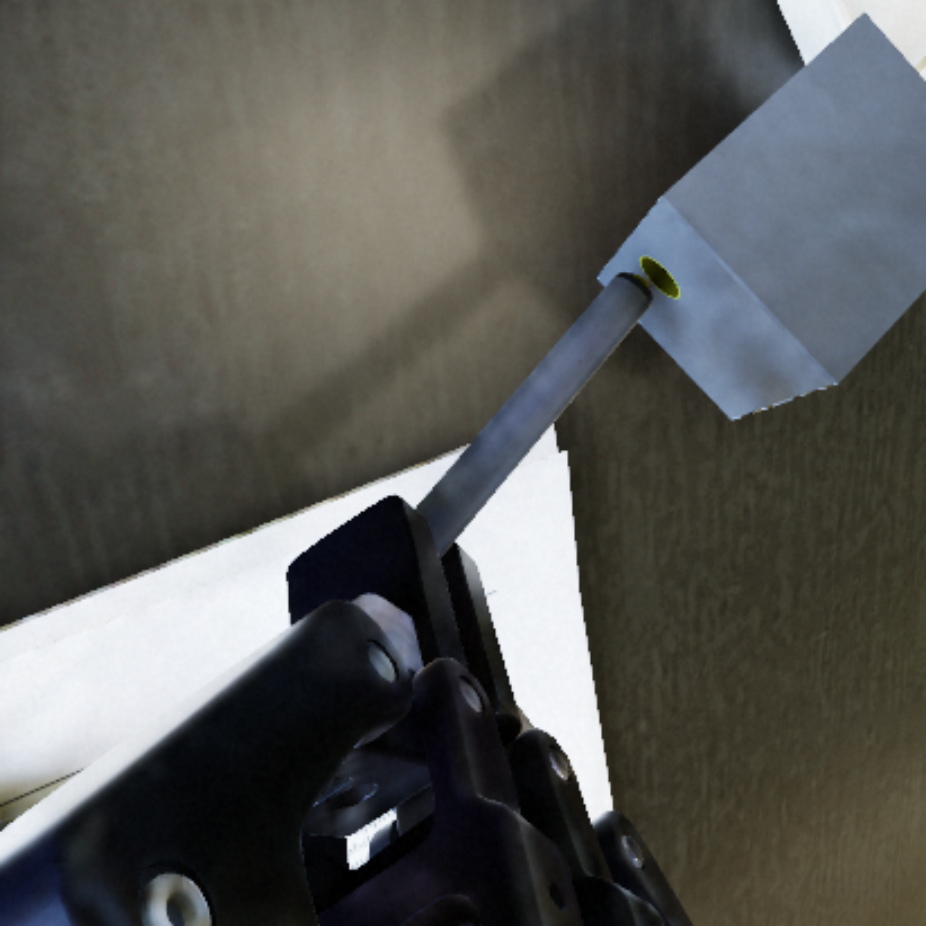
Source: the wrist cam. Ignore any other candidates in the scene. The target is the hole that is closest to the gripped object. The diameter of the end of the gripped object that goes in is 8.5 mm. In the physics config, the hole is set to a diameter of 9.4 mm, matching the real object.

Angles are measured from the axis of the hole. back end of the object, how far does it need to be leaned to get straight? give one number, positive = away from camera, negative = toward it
+5°
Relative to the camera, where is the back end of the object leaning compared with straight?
Toward the camera
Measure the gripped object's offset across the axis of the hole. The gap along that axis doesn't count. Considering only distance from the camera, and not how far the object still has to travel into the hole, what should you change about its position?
Move it closer to the camera
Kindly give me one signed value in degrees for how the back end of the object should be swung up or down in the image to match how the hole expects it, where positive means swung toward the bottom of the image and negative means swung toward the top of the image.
-6°
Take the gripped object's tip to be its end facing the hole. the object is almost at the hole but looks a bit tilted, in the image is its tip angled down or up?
its tip is angled up.
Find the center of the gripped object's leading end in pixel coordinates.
[642, 279]
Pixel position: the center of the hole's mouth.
[659, 277]
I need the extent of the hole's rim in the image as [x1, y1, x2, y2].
[641, 257, 678, 297]
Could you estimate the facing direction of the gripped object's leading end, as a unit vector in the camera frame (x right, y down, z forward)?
[0.56, -0.73, 0.39]
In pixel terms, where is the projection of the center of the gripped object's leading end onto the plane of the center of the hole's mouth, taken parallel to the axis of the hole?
[649, 273]
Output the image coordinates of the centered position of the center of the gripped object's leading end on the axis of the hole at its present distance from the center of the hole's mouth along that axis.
[653, 283]
